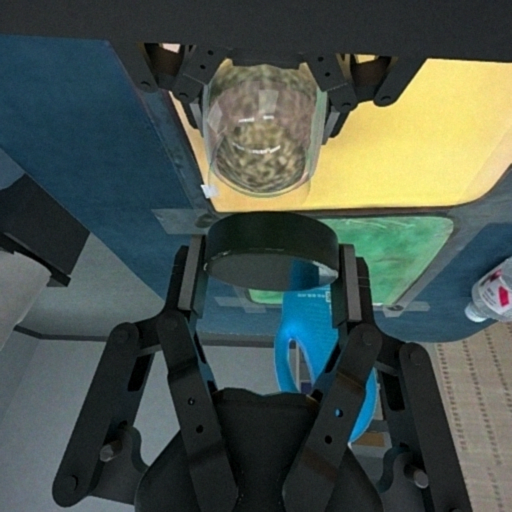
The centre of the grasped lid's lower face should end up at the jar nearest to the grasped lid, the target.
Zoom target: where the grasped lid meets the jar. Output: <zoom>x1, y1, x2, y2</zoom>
<zoom>160, 130, 350, 320</zoom>
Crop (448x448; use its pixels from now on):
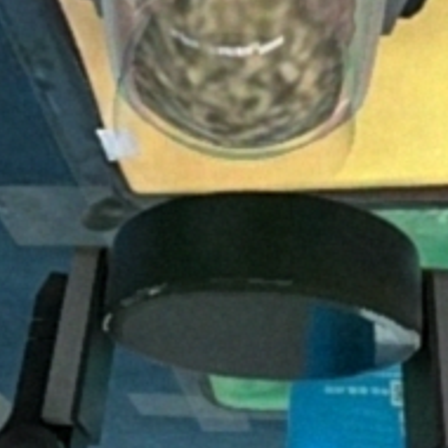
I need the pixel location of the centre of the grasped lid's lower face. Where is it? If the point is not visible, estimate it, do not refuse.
(263, 264)
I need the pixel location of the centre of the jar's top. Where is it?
(235, 104)
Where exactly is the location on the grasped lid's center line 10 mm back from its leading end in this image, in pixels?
(261, 307)
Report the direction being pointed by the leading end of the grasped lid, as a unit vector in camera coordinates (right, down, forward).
[0.07, -0.93, 0.35]
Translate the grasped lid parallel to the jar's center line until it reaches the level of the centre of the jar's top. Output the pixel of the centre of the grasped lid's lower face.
(272, 105)
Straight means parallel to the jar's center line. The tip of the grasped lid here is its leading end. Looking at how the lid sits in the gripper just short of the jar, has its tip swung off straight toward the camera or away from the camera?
Its tip has swung 11° toward the camera.
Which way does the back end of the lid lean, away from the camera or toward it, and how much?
Away from the camera, 11 degrees.
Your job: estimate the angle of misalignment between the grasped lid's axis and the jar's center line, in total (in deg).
11
